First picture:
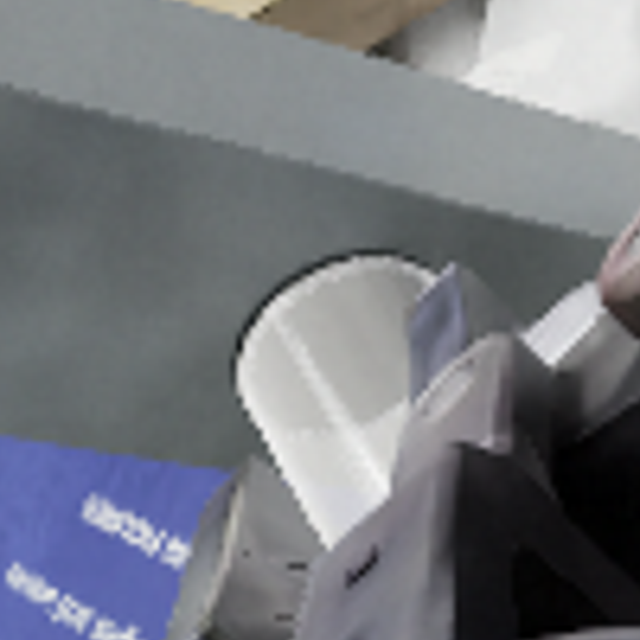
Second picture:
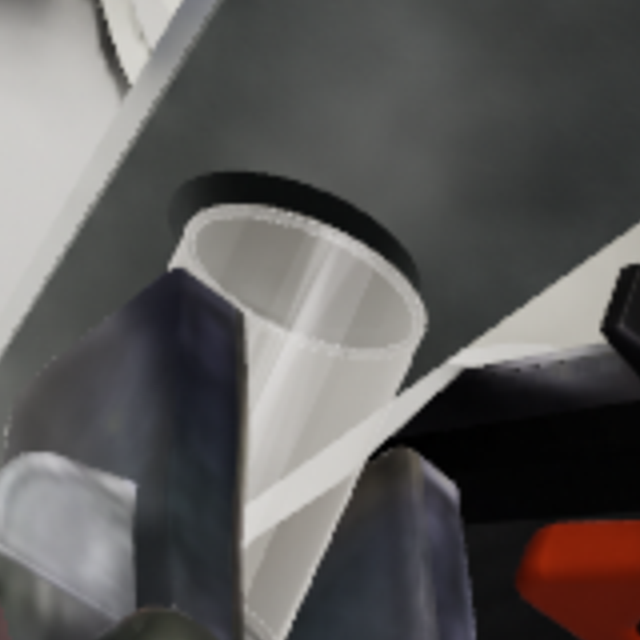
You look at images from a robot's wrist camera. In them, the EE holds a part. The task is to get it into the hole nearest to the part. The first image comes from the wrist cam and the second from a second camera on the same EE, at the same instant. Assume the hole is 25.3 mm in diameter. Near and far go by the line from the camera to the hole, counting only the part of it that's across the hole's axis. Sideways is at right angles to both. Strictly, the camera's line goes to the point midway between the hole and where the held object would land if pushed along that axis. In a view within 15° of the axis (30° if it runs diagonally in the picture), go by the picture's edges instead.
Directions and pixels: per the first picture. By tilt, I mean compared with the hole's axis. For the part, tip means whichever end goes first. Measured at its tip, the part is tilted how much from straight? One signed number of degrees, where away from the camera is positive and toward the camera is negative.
-4°
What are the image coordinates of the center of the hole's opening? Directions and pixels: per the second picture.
(292, 255)
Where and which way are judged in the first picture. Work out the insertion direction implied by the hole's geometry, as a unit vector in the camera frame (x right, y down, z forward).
[-0.37, -0.51, 0.78]
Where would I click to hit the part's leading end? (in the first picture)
(348, 350)
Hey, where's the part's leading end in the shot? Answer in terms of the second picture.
(304, 281)
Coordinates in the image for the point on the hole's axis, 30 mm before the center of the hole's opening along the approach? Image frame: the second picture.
(180, 536)
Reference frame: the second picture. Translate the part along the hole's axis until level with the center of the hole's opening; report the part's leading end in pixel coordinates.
(314, 256)
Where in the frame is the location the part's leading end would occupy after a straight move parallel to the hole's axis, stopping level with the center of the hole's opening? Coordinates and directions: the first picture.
(339, 334)
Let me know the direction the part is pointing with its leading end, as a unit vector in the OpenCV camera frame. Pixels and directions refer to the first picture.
[-0.40, -0.55, 0.74]
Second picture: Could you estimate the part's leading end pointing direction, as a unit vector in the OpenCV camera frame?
[0.37, -0.84, 0.40]
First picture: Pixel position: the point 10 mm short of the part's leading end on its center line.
(383, 412)
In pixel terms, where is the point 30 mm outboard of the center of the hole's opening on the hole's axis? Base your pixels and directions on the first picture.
(450, 535)
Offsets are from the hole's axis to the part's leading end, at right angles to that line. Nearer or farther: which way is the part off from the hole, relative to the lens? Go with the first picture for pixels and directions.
Nearer
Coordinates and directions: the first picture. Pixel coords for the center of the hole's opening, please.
(346, 349)
